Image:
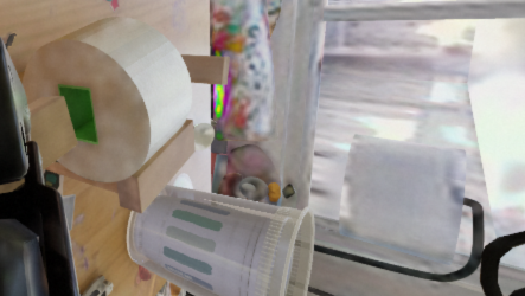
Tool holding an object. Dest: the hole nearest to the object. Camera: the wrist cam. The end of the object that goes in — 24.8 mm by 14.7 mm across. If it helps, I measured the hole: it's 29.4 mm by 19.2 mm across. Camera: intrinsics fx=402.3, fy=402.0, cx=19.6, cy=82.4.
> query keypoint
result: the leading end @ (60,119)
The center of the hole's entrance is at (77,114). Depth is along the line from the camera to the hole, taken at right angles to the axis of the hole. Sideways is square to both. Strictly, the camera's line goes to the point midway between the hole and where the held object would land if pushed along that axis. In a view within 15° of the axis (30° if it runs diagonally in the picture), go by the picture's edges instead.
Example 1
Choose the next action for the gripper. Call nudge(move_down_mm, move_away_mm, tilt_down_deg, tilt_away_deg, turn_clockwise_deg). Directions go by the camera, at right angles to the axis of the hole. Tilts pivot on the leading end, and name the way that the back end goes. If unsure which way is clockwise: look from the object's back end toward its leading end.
nudge(2.6, 8.3, 0, 0, 8)

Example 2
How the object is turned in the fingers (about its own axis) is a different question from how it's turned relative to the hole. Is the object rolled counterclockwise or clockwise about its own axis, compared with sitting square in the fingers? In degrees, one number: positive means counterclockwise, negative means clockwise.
8

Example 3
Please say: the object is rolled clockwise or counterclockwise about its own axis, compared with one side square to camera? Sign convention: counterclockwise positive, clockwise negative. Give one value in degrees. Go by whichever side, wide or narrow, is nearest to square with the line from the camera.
-25

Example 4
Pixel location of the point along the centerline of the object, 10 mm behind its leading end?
(46,128)

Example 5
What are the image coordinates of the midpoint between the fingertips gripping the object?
(9,151)

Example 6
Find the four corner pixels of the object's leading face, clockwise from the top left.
(42,96), (64,95), (78,144), (56,142)

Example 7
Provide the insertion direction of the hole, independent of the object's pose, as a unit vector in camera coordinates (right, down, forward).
[0.68, -0.35, 0.64]

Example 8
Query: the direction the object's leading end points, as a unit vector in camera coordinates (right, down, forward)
[0.68, -0.35, 0.64]

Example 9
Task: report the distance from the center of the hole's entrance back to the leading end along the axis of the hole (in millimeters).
20.2

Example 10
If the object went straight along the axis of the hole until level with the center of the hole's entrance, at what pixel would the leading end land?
(84,103)
